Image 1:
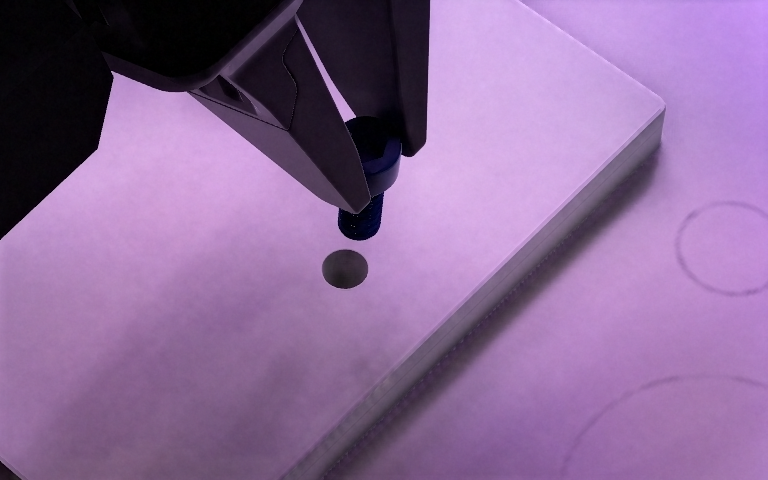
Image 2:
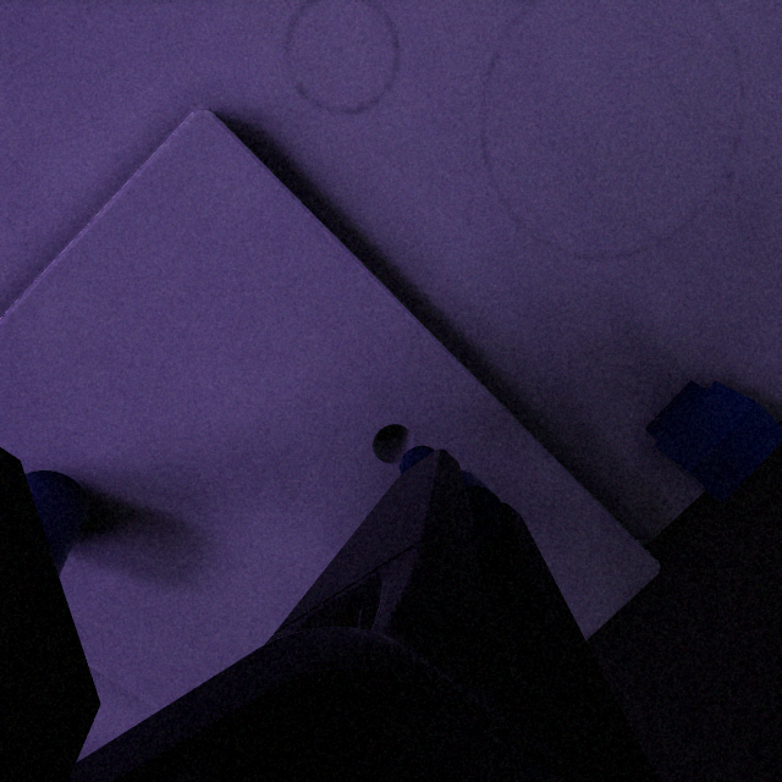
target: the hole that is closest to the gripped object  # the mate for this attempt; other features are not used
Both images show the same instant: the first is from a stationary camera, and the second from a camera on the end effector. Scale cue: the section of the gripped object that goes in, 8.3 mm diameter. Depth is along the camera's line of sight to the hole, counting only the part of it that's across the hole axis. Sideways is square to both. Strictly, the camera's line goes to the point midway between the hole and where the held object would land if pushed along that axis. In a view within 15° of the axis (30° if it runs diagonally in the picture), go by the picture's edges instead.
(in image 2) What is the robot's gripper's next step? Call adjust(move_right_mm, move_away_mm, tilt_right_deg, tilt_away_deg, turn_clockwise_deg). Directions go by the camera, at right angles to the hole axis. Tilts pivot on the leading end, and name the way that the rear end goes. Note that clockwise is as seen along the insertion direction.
adjust(-2.7, 1.9, -5, 2, 0)
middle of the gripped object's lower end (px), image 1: [359, 223]
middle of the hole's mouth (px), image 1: [344, 268]
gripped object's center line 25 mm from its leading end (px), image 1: [368, 154]
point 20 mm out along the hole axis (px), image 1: [343, 212]
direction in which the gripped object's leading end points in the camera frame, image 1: [-0.08, 0.49, 0.87]
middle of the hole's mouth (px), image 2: [394, 444]
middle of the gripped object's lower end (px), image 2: [419, 464]
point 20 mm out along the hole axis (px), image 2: [412, 482]
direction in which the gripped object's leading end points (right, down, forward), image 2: [-0.24, -0.23, 0.94]
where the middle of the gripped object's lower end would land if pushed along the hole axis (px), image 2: [401, 431]
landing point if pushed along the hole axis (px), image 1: [359, 274]
